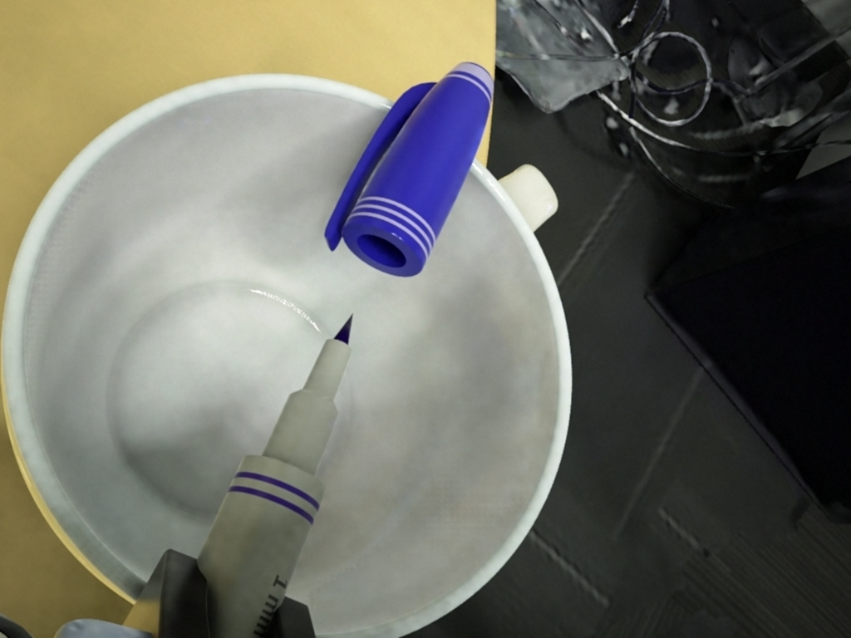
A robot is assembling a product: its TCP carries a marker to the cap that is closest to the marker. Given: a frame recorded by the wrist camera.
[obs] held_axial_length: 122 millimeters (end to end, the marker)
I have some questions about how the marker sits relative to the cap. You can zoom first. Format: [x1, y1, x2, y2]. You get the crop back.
[240, 230, 500, 490]
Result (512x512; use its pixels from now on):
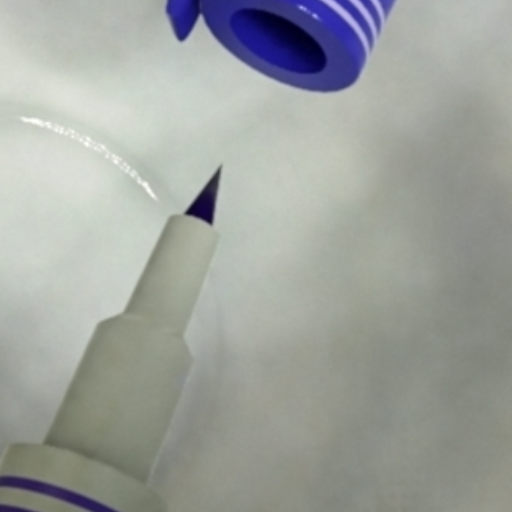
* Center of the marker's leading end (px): [222, 162]
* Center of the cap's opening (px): [278, 41]
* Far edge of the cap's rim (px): [267, 62]
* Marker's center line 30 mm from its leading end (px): [108, 432]
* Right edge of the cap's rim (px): [325, 67]
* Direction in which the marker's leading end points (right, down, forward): [0.31, -0.83, 0.47]
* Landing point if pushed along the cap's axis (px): [281, 51]
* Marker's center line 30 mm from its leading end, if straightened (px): [82, 428]

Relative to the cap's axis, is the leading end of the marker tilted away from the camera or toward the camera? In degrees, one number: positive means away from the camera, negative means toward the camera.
+5

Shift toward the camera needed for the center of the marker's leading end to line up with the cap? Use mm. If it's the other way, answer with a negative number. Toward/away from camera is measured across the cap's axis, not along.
+1.6

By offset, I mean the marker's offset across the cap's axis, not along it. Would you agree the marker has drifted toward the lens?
No

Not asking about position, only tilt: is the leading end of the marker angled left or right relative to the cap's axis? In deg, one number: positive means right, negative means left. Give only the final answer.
-4

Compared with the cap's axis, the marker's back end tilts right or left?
Right
